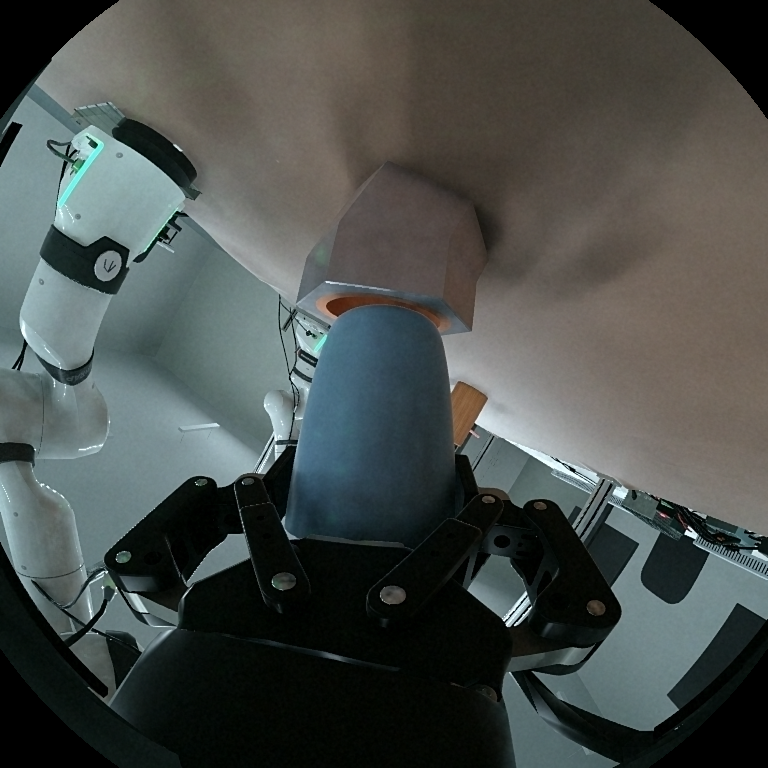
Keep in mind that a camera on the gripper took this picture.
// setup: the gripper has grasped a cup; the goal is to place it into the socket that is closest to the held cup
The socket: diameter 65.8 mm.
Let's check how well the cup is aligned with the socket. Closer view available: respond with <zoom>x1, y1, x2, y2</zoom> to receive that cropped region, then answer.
<zoom>90, 150, 550, 610</zoom>
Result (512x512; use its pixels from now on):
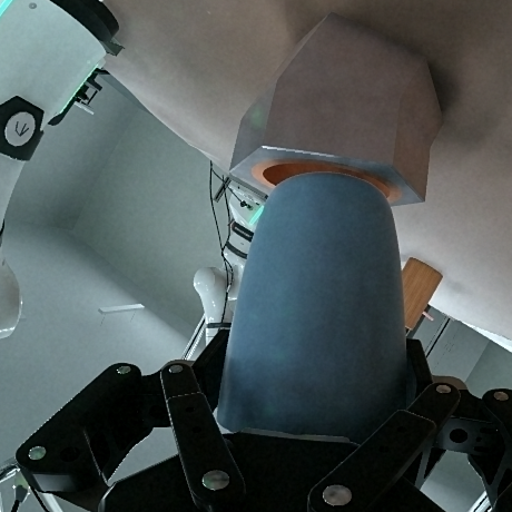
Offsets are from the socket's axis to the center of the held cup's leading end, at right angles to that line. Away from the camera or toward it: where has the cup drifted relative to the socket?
Toward it
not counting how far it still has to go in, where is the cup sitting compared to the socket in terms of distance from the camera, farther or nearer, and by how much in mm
nearer, 12.3 mm
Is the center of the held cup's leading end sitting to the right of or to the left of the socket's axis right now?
right
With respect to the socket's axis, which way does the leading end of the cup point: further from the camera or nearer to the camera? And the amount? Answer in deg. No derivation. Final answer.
12.6° further
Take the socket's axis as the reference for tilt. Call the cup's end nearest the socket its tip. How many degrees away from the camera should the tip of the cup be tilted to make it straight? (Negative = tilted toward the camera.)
-12.6°
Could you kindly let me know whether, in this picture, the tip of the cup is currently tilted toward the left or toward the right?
The tip is tilted toward the left.
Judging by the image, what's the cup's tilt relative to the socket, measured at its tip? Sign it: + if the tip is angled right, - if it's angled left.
-3.9°
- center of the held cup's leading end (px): (330, 194)
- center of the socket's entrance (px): (326, 185)
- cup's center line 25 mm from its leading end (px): (325, 244)
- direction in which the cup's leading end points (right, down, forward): [0.08, -0.96, 0.27]
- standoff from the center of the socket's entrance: 7.4 mm
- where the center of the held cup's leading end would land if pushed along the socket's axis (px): (332, 179)
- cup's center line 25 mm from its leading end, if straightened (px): (321, 246)
